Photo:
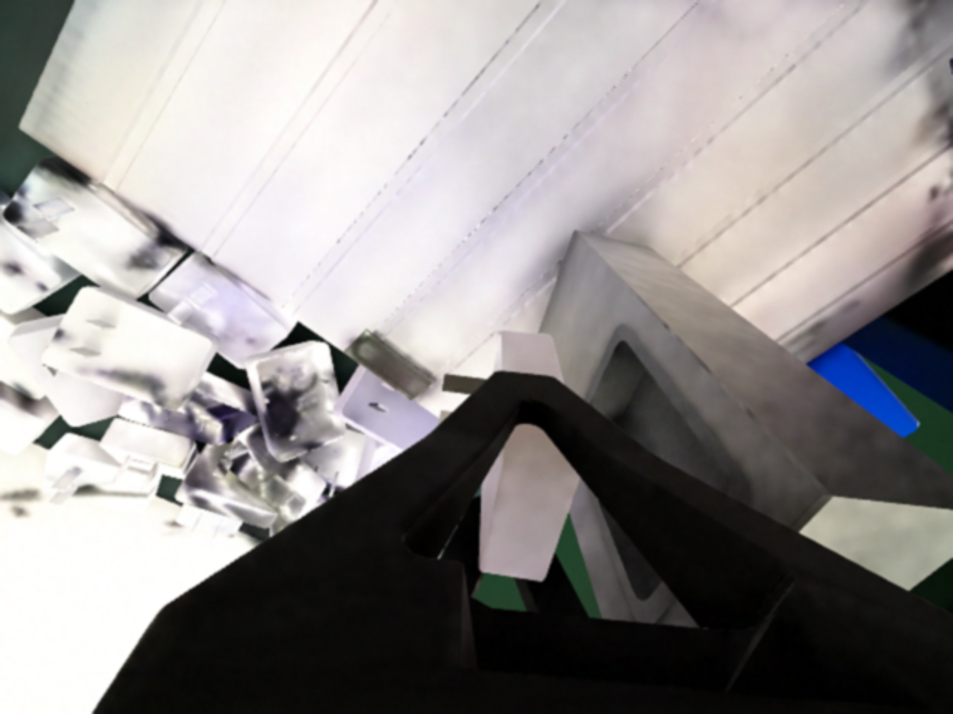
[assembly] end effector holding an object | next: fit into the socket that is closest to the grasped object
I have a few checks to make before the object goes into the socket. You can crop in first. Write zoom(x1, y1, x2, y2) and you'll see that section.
zoom(280, 204, 790, 714)
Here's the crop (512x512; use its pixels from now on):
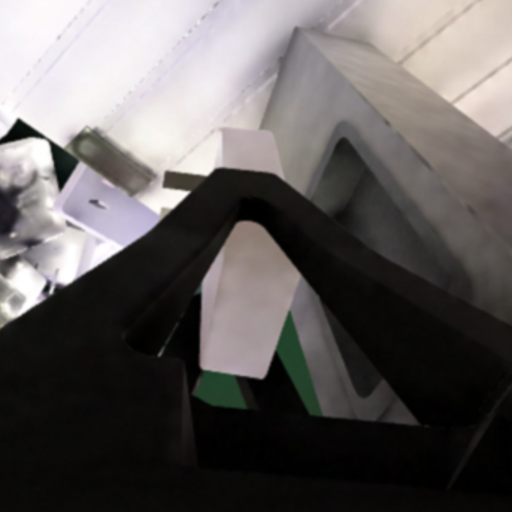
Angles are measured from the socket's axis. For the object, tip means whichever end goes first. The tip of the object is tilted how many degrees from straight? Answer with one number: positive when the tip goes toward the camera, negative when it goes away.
+9°
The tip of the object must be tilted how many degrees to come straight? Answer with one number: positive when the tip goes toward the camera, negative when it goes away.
-9°
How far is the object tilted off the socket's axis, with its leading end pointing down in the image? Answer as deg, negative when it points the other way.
0
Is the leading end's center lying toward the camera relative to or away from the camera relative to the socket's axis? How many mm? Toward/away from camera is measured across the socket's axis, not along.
0.1 mm away
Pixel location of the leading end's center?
(268, 240)
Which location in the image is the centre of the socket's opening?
(350, 252)
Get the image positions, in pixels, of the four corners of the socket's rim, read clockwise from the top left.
(342, 131), (456, 285), (361, 406), (294, 235)
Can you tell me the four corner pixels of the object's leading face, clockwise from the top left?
(272, 126), (306, 262), (263, 386), (247, 228)
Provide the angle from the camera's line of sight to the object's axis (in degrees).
78
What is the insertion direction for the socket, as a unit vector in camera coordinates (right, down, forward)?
[0.97, 0.15, 0.19]
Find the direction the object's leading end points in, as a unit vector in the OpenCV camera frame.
[0.99, 0.13, 0.03]
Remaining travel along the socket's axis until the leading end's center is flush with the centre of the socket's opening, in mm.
23.0 mm
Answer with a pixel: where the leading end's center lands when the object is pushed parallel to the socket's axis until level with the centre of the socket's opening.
(350, 250)
